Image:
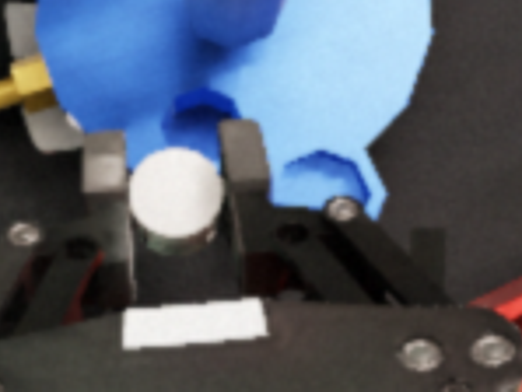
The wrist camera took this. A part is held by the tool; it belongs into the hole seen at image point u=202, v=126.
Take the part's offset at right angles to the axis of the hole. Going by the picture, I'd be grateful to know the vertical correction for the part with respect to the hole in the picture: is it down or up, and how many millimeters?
Up, 24.5 mm

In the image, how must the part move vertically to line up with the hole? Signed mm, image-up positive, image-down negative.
+24.5 mm

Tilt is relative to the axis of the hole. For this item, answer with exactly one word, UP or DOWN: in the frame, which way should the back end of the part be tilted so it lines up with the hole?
DOWN

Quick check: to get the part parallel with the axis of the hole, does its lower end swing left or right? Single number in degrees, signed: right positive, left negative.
1

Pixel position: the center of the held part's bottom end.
[176, 217]

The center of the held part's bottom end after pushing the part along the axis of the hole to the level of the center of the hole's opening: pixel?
[178, 225]
